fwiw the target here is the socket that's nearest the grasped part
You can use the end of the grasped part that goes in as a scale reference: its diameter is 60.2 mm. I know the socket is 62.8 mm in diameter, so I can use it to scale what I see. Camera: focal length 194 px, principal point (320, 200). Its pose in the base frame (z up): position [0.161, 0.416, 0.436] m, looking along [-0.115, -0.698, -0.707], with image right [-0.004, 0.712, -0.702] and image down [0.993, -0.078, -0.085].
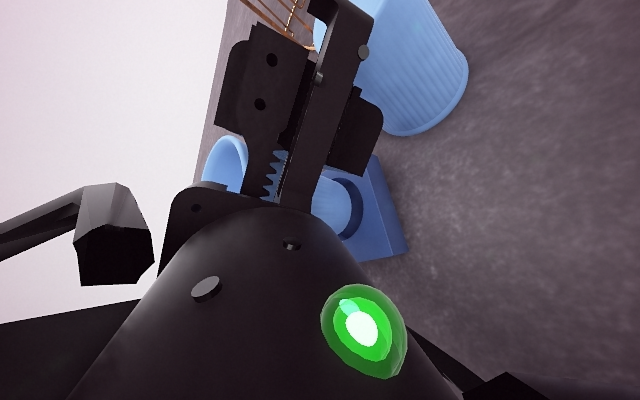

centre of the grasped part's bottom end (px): (329, 208)
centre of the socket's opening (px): (335, 209)
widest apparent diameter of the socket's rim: 64 px
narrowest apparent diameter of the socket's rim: 49 px
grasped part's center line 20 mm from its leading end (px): (315, 207)
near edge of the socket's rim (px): (363, 211)
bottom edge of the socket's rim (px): (333, 241)
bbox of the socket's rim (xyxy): [314, 177, 363, 241]
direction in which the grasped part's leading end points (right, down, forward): [0.70, 0.08, 0.71]
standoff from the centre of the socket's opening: 4 mm
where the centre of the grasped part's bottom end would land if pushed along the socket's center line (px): (332, 208)
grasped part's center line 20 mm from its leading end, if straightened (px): (314, 207)
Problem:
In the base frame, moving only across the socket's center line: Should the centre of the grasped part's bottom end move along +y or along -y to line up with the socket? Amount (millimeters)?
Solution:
+y, 5 mm
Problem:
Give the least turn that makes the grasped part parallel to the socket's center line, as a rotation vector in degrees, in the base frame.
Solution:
[0, 0, 0]
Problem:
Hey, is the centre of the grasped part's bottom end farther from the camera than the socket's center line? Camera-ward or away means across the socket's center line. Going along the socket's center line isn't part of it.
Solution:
yes
